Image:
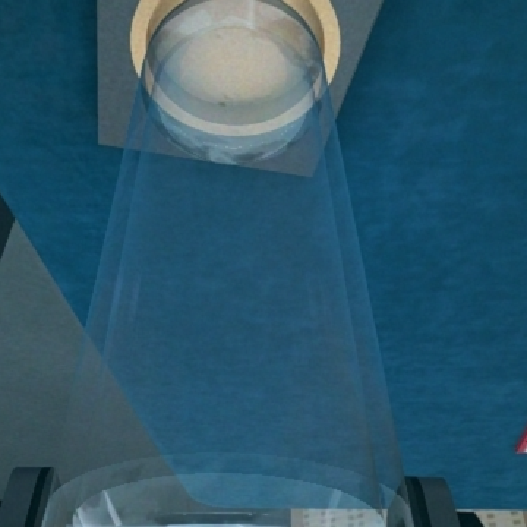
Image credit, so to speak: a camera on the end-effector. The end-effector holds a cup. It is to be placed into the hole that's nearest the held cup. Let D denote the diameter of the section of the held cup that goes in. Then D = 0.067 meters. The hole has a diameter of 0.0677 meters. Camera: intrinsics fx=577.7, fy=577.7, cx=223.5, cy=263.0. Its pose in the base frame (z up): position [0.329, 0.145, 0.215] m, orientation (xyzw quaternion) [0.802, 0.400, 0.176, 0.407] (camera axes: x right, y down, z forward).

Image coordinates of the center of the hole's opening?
(234, 54)

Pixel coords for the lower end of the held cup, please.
(233, 76)

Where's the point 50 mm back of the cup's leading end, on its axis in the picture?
(231, 159)

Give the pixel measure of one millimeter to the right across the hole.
2.6

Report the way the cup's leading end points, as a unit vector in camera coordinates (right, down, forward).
[0.02, -0.74, 0.67]

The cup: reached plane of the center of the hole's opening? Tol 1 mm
no

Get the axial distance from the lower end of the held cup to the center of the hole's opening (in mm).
10 mm

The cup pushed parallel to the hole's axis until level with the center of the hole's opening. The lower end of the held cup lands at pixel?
(234, 61)

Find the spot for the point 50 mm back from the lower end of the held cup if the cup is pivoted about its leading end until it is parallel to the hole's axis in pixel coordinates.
(228, 169)

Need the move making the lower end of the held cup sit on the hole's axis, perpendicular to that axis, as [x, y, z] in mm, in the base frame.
[-2.2, 2.0, 0.0]

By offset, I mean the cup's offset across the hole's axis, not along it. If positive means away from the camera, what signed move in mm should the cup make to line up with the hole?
-3 mm

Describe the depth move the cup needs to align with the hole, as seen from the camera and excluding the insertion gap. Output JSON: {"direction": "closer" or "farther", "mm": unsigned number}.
{"direction": "closer", "mm": 3}

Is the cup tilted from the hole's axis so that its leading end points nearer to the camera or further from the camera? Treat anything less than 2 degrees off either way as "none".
further

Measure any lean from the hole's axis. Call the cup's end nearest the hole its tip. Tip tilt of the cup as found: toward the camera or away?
As found, the tip is tilted 5° away from the camera.

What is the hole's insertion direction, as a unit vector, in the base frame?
[0.00, 0.00, -1.00]

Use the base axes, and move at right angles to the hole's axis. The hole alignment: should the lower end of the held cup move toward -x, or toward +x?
-x

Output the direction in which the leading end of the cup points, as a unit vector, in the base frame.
[0.05, -0.07, -1.00]

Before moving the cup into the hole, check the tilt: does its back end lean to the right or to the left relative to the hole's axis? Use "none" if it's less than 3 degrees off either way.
none
